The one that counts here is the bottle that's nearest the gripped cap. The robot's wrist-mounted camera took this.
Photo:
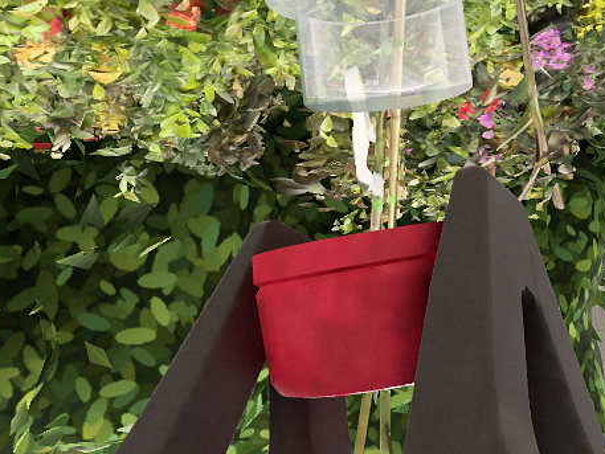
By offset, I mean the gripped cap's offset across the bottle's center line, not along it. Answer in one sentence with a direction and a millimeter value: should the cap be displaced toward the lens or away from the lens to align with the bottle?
It should be displaced 8 mm away from the lens.

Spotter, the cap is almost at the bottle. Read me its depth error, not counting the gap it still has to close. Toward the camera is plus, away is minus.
+8 mm

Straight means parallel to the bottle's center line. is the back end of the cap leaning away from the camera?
no

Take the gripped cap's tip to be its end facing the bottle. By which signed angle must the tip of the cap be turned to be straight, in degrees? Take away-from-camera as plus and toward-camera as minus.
-2°

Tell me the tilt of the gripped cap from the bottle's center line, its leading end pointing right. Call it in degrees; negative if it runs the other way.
-3

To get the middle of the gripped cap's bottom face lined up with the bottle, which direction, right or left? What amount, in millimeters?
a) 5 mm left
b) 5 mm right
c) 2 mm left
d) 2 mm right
b

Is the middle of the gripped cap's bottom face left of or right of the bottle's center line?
Left

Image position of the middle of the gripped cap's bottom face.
[371, 238]

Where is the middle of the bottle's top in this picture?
[388, 95]

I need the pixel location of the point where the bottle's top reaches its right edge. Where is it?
[473, 86]

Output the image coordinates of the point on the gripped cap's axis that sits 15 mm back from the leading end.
[389, 351]

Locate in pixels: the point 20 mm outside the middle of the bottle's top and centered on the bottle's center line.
[404, 230]

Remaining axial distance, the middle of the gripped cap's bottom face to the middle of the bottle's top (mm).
21 mm

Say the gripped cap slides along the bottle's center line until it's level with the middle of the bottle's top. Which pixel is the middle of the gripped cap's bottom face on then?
[354, 87]

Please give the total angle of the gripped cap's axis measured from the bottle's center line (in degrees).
3°
